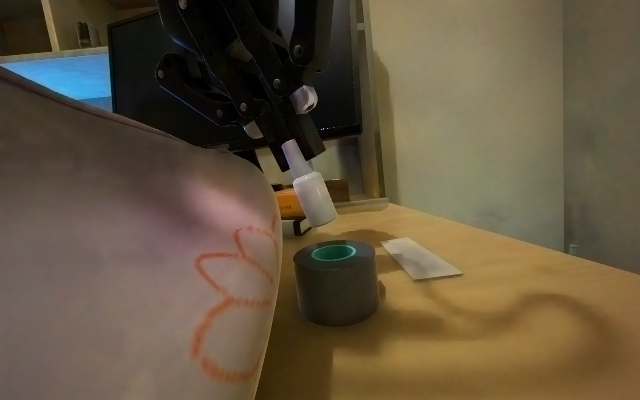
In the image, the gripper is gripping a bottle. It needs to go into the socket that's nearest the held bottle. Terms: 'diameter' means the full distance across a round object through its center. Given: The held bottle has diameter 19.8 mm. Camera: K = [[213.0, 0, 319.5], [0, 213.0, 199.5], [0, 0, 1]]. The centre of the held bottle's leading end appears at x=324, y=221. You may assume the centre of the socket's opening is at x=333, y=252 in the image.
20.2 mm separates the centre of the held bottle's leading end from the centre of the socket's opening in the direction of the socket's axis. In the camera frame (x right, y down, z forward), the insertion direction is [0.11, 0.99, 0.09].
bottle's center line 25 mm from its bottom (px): x=310, y=187
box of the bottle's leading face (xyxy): [310, 215, 338, 228]
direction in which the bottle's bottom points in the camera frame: [0.38, 0.92, 0.11]
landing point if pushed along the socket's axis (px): x=327, y=250

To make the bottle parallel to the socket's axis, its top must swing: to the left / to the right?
right

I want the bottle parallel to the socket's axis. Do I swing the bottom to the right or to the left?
left
